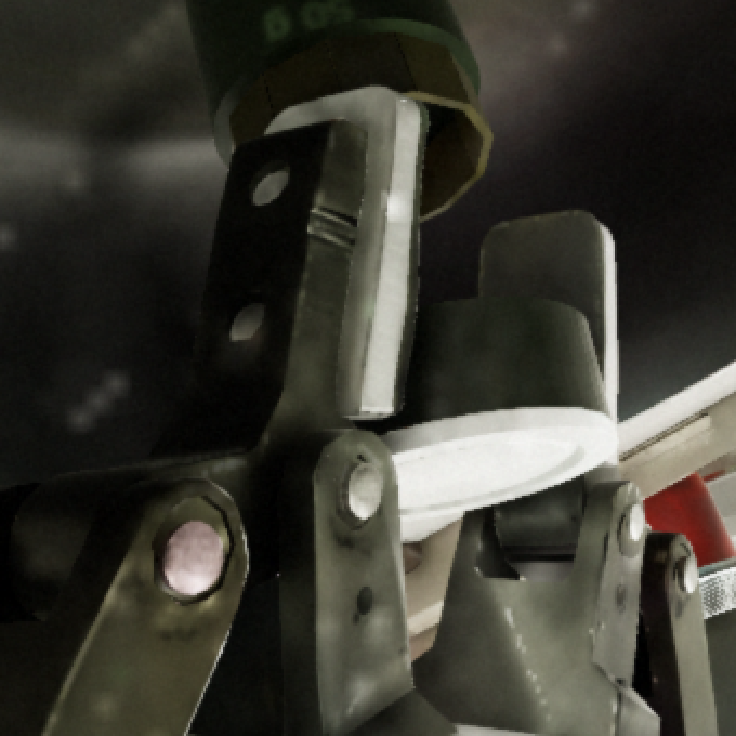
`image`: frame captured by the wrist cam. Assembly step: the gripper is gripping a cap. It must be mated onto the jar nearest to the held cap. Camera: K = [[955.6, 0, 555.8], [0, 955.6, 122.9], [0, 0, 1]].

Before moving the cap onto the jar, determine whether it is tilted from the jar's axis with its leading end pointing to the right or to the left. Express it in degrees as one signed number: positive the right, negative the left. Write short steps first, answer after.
Leading end at [437, 364]
10 mm back along its center line: [451, 441]
If it were straight, that would be at [461, 437]
The difference has a component of 10.8 px to the left
At about 8.32 px/mm, that's 10.8 / 8.32 = 1.3 mm
Its tail end leans asin(1.3 / 10) = 7° that way, so its leading end points to the right
=> 7
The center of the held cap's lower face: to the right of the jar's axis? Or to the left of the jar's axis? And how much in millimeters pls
0.6 mm right
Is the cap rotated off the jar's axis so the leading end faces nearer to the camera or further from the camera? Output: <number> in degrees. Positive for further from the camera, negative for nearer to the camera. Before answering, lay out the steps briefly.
If it were straight, the cap would be seen about 68° from end-on
It's seen about 71° from end-on
Its tail end leans 71 - 68 = 3° further from the camera, so its leading end points nearer to the camera
=> -3
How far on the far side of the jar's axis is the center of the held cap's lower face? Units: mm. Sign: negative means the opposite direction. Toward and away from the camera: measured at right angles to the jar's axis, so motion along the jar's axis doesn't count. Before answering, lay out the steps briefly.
Leading end at [437, 364], jar at [373, 177]
Gap along the axis ≈ 28.8 mm
Pushed straight on, it lands at [380, 184]
Its miss has a component of 9.2 px further from the camera
Scale that way ≈ 3.82 px/mm
Offset = 9.2 / 3.82 = 2.4 mm
=> 2.4
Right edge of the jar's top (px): [494, 138]
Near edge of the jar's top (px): [349, 101]
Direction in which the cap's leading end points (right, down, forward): [-0.23, -0.82, 0.52]
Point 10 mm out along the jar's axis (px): [391, 235]
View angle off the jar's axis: 56°
